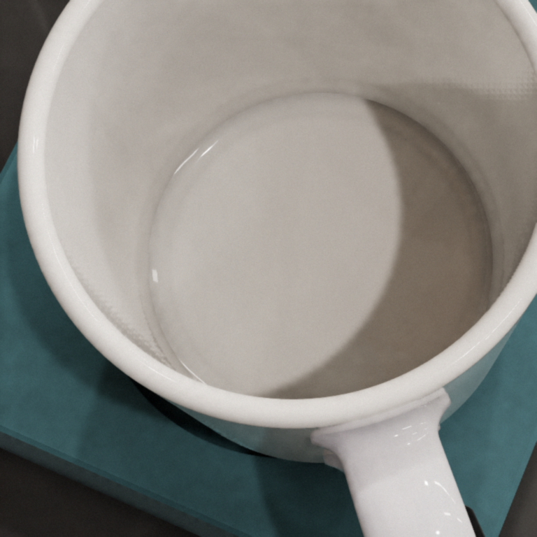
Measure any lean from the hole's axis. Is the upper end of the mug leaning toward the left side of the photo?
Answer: Yes
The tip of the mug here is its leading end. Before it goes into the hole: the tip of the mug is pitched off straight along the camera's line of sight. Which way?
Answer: Away from the lens
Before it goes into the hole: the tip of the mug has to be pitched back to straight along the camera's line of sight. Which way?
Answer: Toward the lens
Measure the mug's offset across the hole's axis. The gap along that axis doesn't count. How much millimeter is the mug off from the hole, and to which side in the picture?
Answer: 7.6 mm to the right
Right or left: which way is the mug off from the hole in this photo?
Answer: It's off to the right.
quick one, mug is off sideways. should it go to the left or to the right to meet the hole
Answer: to the left
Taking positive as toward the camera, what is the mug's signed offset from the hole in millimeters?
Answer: +3.9 mm
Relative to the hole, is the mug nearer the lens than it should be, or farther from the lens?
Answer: Nearer
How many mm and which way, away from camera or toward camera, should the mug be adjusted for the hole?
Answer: 3.9 mm away from the camera.
